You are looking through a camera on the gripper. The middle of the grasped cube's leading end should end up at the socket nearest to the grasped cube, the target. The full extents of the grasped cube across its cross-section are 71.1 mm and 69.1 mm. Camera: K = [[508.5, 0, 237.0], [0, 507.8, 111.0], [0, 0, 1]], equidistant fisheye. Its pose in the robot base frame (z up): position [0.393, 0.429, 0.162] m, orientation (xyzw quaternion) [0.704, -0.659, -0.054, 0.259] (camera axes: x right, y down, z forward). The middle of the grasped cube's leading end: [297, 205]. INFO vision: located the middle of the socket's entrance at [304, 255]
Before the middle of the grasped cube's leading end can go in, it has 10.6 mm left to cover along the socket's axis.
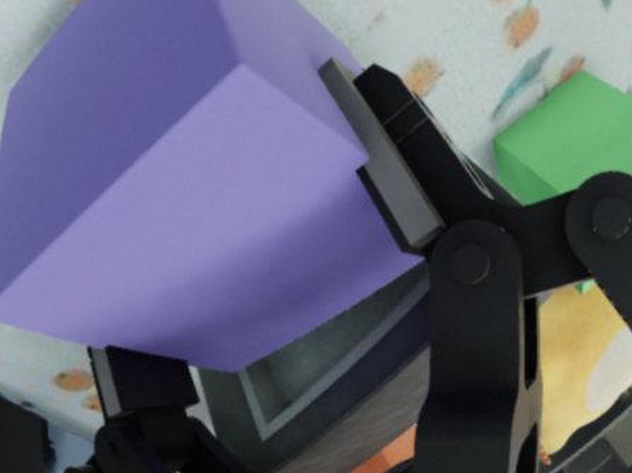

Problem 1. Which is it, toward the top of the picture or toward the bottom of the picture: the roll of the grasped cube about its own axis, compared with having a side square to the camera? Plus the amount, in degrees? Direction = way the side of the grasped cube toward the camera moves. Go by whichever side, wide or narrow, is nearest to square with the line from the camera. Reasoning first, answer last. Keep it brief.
Across its leading end, its midline runs from [209, 269] to [400, 125]
Square to the camera, that would run from [236, 316] to [355, 92]
So it's rolled about 33° toward the bottom of the picture
So: down, 33 deg
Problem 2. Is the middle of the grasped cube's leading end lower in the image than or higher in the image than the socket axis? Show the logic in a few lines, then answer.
Leading end at [297, 205], socket at [304, 255]
Gap along the axis ≈ 10.6 mm
Pushed straight in, it lands at [323, 217]
Its miss has a component of 42.5 px toward the top of the picture
Scale that way ≈ 3.47 px/mm
Offset = 42.5 / 3.47 = 12.2 mm
So: higher
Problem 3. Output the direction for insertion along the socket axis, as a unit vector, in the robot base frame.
[-0.48, -0.88, 0.00]
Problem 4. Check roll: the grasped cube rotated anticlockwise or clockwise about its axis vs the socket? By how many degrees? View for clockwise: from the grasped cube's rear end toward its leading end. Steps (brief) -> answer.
Across its leading end, its midline runs from [209, 269] to [400, 125]
Matched to the socket, that would run from [216, 289] to [385, 108]
So it's rolled about 12° clockwise
So: clockwise, 12 deg
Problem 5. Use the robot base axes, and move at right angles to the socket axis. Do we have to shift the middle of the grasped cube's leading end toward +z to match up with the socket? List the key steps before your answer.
Move toward the bottom of the picture ≈ 12.3 mm, along [-0.79, 0.43, 0.43]
Move further from the camera ≈ 1.5 mm, along [-0.38, 0.21, -0.90]
z: 12.3 × 0.43 + 1.5 × -0.9 = 3.9 mm
So: yes
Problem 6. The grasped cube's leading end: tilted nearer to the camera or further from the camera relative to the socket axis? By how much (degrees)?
further, 9 deg
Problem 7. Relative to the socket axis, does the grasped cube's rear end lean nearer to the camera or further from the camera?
nearer
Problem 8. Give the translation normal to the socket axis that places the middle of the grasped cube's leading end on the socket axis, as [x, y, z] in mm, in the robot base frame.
[-10.3, 5.6, 3.9]
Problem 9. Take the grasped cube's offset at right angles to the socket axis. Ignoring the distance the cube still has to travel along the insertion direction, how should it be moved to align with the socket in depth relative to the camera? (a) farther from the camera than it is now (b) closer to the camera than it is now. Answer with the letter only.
a
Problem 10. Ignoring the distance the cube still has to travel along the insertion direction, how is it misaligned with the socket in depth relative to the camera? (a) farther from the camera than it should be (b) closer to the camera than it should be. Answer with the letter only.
b
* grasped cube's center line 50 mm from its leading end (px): [155, 129]
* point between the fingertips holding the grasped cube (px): [215, 194]
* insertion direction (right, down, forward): [0.78, 0.43, 0.46]
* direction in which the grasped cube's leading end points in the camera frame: [0.68, 0.44, 0.59]
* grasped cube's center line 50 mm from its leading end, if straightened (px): [139, 130]
